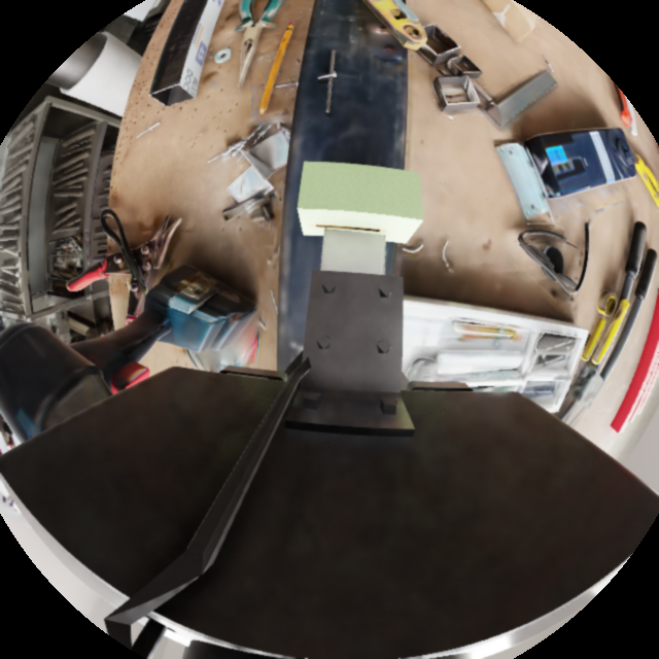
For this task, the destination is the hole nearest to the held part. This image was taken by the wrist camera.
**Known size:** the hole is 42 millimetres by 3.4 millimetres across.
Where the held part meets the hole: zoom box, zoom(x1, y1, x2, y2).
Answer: zoom(300, 190, 430, 320)
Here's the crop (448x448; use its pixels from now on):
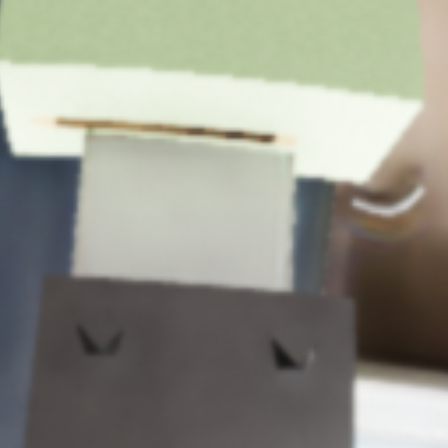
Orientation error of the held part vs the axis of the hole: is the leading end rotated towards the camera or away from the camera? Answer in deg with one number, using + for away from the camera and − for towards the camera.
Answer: -2
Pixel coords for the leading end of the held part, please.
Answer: [189, 139]
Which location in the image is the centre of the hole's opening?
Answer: [165, 129]
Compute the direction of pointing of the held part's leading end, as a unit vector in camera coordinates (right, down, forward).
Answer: [0.07, -1.00, 0.02]
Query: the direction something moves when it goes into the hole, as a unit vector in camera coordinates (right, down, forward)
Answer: [0.07, -1.00, 0.06]
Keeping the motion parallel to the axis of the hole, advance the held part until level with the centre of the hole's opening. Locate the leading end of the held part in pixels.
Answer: [189, 134]
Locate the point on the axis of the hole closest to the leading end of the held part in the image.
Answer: [165, 134]
